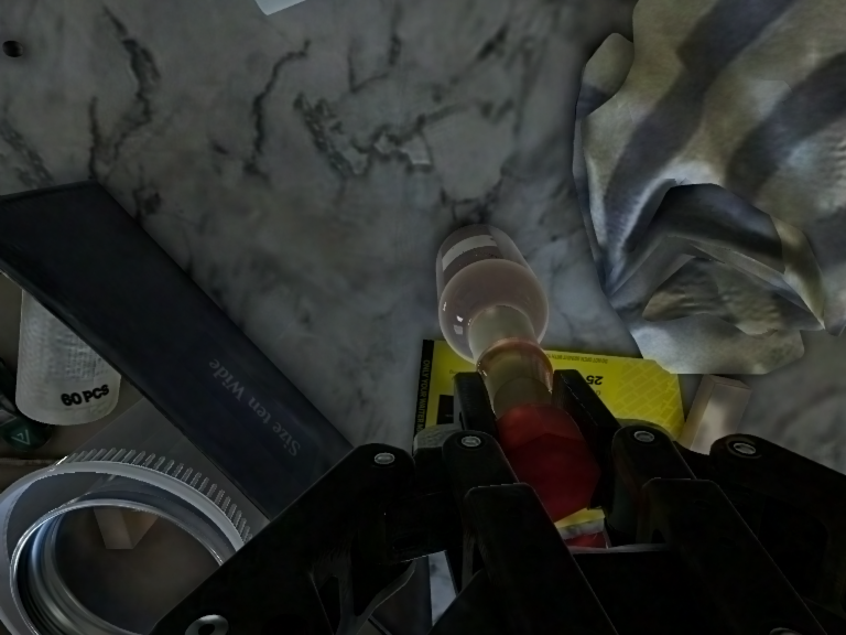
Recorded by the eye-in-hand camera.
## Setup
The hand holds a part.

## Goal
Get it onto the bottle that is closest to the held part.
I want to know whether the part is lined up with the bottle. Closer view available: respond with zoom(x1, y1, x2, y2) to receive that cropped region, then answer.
zoom(410, 320, 620, 530)
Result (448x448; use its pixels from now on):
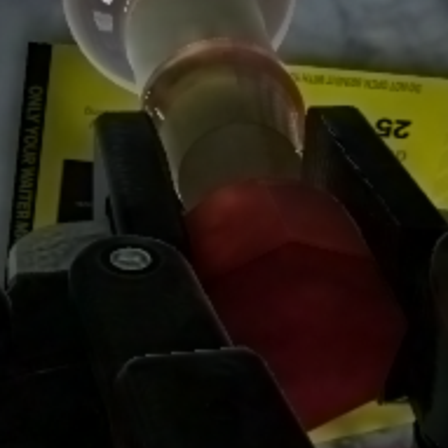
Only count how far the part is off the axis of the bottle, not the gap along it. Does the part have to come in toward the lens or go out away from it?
out
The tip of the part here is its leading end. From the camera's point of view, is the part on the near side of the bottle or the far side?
The near side.
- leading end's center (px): (263, 268)
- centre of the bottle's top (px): (240, 179)
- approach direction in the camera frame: [0.01, -0.33, 0.94]
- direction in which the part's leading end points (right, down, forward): [-0.05, -0.32, 0.95]
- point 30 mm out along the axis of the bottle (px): (278, 295)
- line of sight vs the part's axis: 33 degrees
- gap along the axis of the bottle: 34.2 mm
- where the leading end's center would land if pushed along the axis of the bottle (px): (223, 139)
